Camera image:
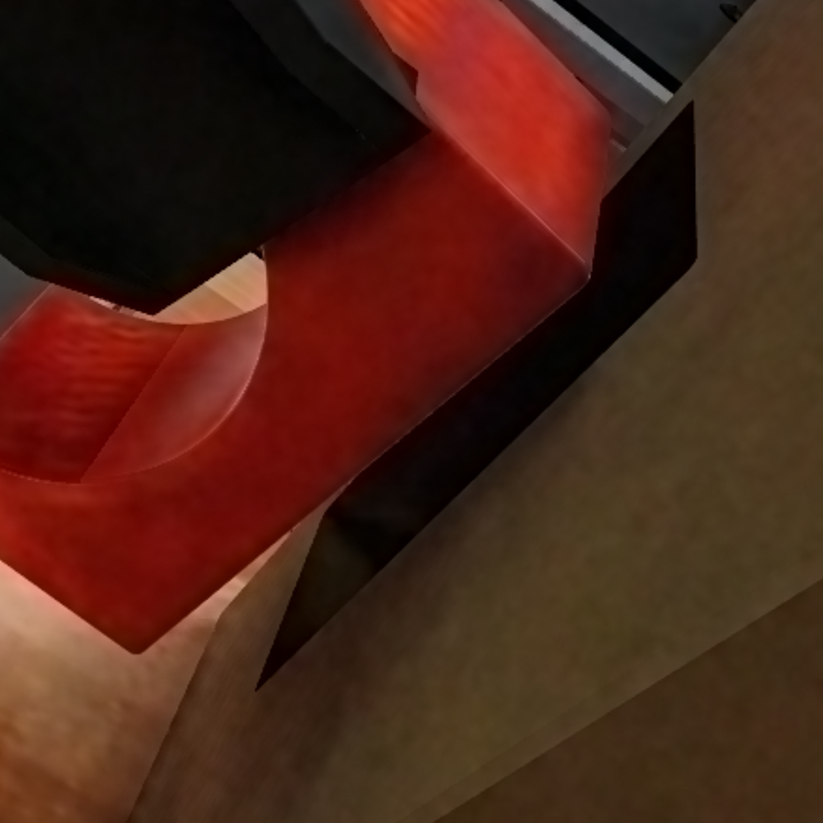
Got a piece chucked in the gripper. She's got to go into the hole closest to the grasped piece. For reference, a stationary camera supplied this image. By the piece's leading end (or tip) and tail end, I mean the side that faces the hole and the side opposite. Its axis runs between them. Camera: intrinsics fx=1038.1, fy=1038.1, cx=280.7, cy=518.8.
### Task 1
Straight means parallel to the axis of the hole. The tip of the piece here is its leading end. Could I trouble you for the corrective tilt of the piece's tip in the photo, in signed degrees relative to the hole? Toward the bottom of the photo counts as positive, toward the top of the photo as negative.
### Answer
-6°

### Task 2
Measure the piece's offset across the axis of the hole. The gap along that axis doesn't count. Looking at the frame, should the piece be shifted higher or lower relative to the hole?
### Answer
Higher

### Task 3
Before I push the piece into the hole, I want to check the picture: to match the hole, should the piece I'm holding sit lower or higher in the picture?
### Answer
higher

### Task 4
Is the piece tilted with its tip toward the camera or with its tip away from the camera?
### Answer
It's tilted 4° with its tip away from the camera.
